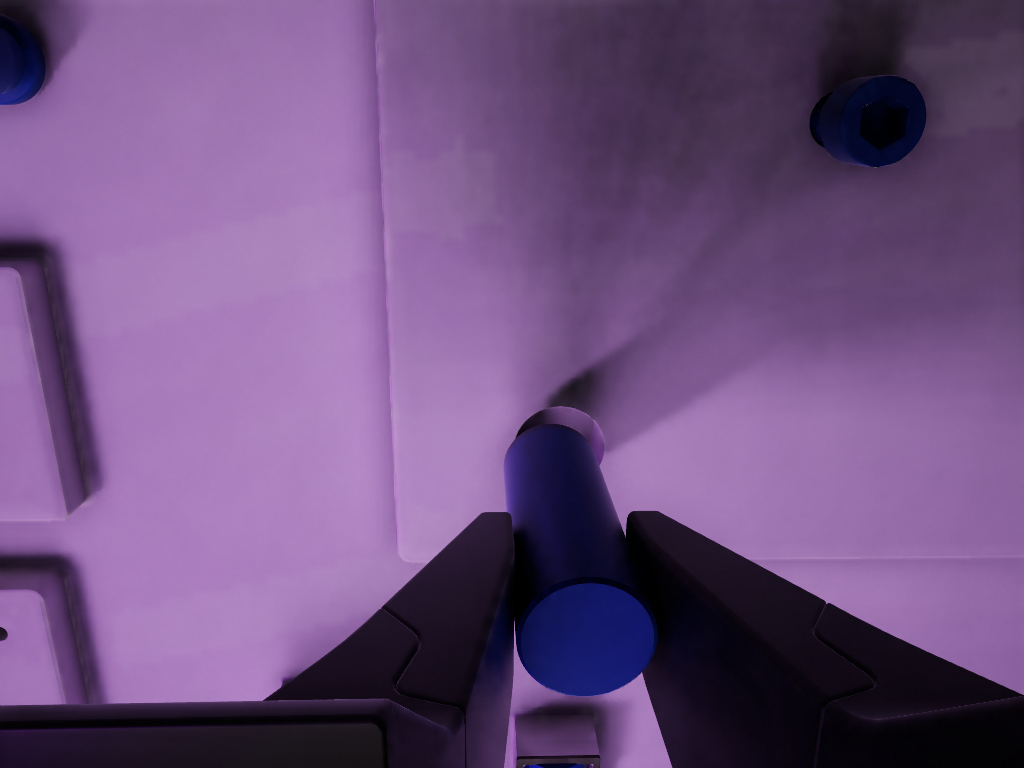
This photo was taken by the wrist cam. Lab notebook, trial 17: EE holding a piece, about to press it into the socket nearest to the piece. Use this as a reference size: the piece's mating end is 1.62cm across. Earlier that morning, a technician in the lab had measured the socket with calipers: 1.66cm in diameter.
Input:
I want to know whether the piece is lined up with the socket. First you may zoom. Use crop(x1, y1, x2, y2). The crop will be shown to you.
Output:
crop(370, 340, 770, 740)
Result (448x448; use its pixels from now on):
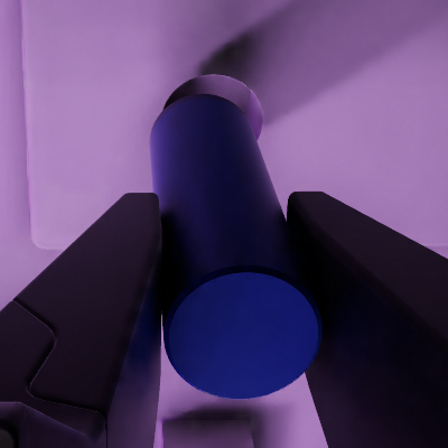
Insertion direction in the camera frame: [-0.04, -0.33, 0.94]
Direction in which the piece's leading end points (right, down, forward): [-0.03, -0.31, 0.95]
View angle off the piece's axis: 24°
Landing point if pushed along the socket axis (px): (196, 115)
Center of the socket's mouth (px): (212, 122)
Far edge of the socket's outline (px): (221, 167)
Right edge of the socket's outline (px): (262, 112)
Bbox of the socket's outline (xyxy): [162, 75, 262, 168]
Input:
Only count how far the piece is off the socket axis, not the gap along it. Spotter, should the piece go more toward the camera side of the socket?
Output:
No
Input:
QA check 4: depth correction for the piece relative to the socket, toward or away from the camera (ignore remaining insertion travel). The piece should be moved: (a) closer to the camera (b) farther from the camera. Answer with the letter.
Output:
b
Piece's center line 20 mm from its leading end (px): (212, 202)
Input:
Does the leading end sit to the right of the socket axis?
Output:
No
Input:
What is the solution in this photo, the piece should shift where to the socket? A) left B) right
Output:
B
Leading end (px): (201, 141)
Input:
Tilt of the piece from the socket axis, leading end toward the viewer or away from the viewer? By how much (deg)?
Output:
1° away
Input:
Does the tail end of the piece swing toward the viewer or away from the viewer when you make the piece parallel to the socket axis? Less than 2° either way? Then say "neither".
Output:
neither
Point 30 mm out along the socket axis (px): (232, 213)
